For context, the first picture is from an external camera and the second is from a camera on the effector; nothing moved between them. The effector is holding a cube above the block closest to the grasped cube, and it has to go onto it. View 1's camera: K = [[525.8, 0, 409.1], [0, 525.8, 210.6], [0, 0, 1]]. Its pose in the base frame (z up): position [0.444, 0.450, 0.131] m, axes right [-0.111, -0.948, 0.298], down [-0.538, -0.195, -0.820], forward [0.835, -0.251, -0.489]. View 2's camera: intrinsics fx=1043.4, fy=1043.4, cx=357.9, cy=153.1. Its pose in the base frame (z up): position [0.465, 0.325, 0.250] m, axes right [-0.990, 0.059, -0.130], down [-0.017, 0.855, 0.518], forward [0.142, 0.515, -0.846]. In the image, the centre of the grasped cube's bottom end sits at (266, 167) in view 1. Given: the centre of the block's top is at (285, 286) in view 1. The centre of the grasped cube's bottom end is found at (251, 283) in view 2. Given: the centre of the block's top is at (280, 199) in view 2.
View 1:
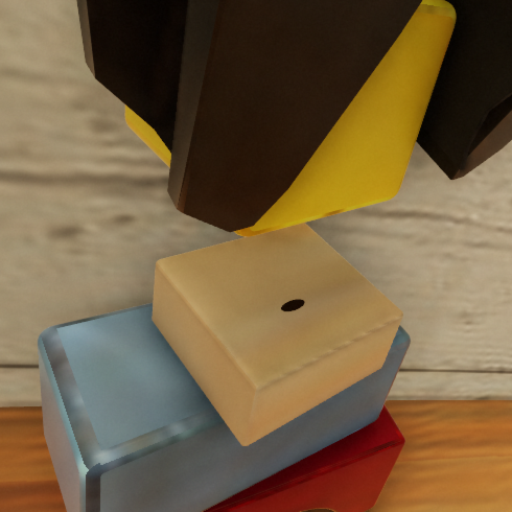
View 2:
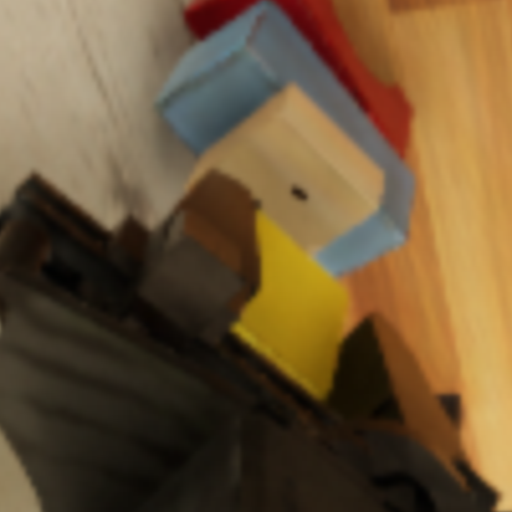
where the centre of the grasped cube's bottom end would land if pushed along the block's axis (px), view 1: (247, 269)
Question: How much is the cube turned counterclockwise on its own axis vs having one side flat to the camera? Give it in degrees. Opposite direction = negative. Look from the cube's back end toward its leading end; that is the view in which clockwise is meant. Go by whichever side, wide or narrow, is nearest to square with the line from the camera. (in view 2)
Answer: -27
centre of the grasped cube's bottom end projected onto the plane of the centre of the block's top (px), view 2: (271, 225)
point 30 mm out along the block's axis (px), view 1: (325, 123)
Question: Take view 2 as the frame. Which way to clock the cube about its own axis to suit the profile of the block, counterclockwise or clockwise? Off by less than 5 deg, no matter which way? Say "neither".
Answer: neither
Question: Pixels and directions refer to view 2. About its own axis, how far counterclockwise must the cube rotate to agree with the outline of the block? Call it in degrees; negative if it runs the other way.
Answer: -1
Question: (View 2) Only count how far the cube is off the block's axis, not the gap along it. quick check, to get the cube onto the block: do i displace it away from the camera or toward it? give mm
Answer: toward the camera, 7.2 mm
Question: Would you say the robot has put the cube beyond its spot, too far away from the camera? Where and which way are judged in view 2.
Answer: Yes
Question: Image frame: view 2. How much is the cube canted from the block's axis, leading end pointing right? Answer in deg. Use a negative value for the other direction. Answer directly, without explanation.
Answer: 1
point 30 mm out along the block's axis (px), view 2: (249, 289)
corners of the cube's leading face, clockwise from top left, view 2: (151, 274), (249, 197), (353, 292), (252, 360)
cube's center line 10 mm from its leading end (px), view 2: (238, 315)
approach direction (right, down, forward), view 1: [-0.30, 0.82, 0.49]
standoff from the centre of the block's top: 19.8 mm
